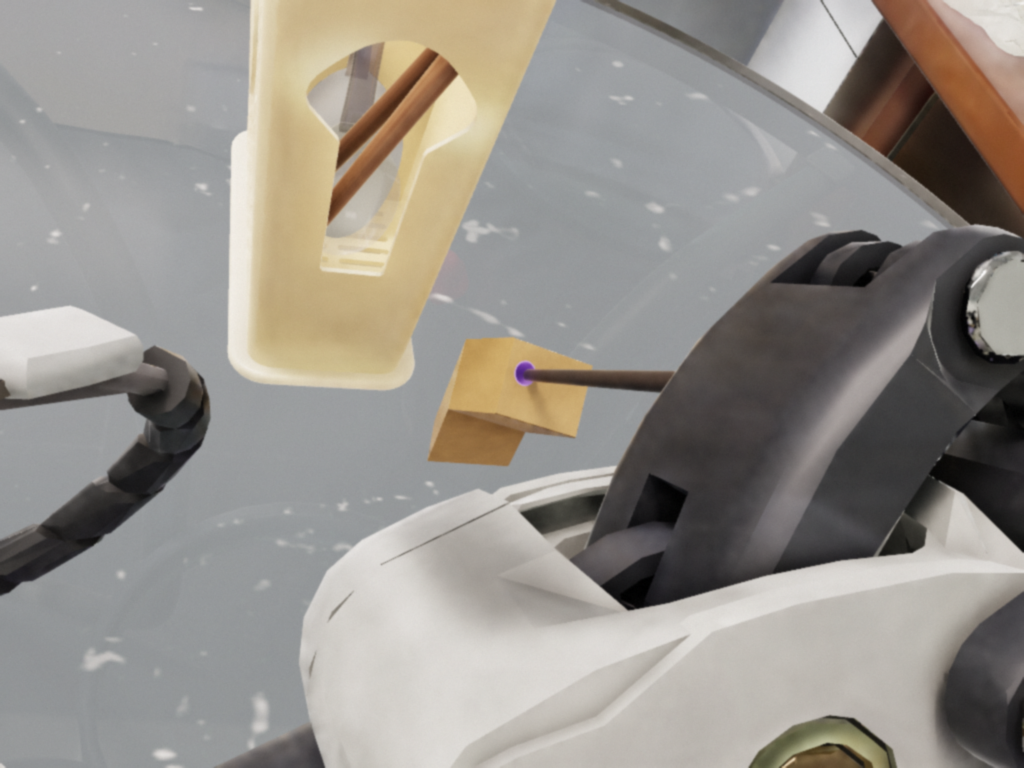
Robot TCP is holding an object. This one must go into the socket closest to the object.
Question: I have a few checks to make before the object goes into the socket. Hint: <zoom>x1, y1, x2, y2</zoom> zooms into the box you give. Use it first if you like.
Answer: <zoom>480, 310, 580, 410</zoom>
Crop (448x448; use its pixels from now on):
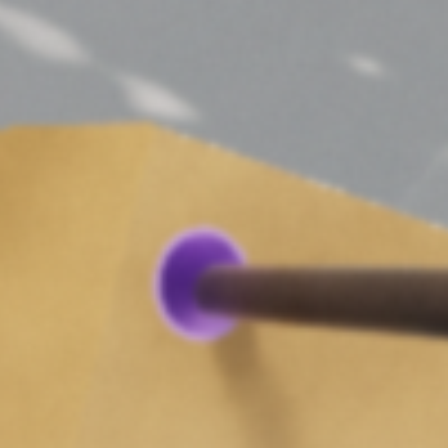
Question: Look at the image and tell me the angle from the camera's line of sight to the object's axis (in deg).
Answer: 30°
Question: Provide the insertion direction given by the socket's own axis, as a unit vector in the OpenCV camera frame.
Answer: [-0.52, -0.02, 0.85]
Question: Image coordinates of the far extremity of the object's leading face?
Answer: [234, 292]
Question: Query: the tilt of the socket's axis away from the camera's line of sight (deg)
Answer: 32°
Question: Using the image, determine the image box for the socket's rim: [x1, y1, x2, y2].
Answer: [159, 233, 244, 334]
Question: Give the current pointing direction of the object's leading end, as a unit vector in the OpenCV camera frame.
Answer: [-0.48, -0.03, 0.88]
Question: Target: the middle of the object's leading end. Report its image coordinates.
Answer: [210, 291]
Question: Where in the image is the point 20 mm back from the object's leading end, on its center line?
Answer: [370, 299]
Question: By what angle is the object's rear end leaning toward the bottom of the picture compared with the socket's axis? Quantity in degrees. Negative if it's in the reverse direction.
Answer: 1
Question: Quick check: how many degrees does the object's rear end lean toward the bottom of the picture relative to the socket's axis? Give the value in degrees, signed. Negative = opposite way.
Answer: 1
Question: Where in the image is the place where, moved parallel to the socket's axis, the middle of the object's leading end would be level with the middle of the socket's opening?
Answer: [209, 291]
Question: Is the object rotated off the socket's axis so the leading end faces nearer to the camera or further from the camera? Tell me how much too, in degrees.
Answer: Further, 3°
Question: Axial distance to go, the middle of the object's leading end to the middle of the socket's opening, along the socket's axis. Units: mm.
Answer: 0.1 mm
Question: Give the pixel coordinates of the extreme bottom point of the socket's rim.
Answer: [201, 335]
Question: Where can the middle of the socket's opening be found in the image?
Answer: [202, 284]
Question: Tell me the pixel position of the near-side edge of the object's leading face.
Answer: [186, 291]
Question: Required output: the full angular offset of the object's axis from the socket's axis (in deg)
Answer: 3°
